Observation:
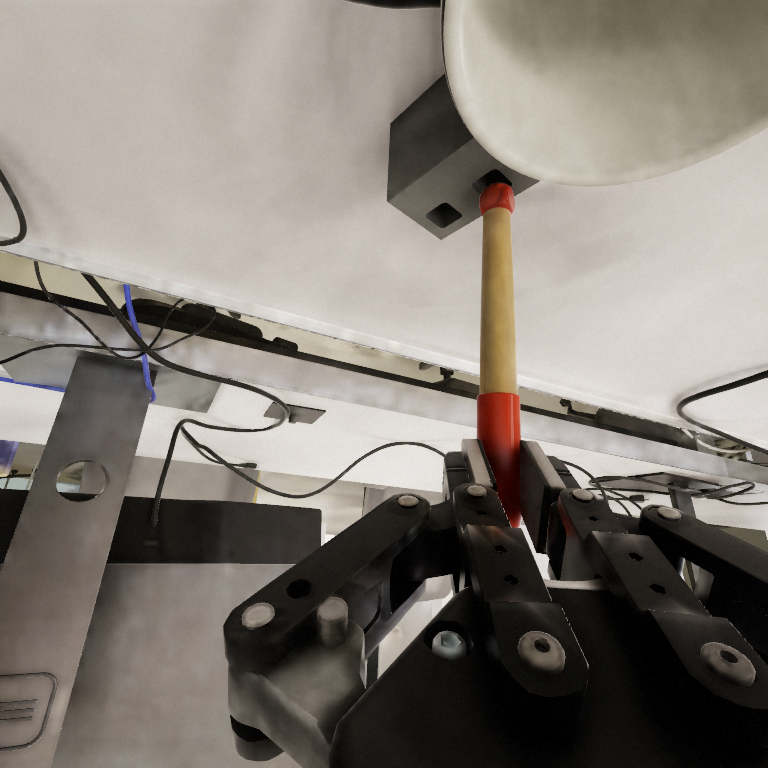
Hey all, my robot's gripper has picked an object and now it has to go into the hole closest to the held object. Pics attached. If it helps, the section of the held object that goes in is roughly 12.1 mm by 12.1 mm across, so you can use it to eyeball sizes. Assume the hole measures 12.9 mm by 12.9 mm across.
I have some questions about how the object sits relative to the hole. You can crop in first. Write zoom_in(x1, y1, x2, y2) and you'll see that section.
zoom_in(430, 130, 600, 300)
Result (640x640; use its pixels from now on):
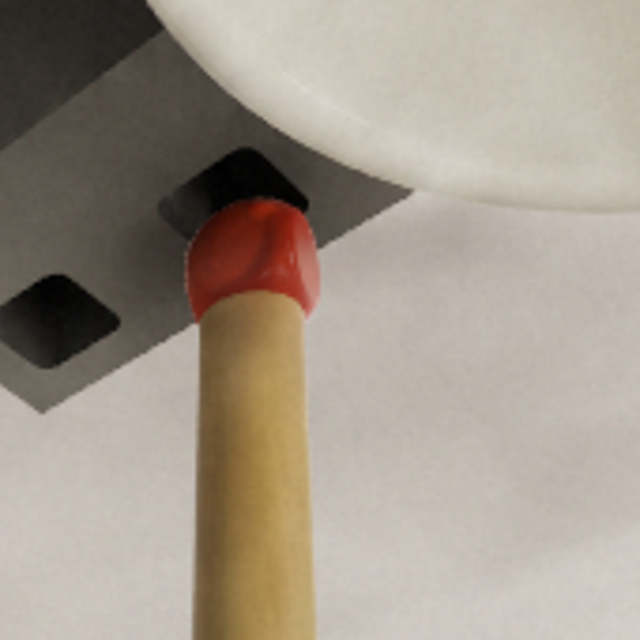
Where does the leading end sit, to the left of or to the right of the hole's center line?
Right
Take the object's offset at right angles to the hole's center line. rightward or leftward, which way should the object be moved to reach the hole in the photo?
leftward
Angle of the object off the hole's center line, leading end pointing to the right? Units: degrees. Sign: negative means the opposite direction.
3
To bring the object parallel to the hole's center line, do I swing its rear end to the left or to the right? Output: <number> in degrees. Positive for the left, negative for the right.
-3
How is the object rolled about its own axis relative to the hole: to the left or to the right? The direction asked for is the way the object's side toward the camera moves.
Right
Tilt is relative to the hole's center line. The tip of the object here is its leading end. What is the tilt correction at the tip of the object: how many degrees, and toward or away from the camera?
8° away from the camera
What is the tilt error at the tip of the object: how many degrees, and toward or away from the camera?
8° toward the camera
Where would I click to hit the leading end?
[252, 221]
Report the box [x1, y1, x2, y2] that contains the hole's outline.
[149, 140, 316, 267]
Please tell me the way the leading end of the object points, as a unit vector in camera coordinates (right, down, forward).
[0.05, -0.98, 0.21]
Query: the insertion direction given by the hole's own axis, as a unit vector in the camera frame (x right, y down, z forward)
[0.04, -0.93, 0.35]
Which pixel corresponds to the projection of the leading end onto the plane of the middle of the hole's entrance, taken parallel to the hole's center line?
[251, 204]
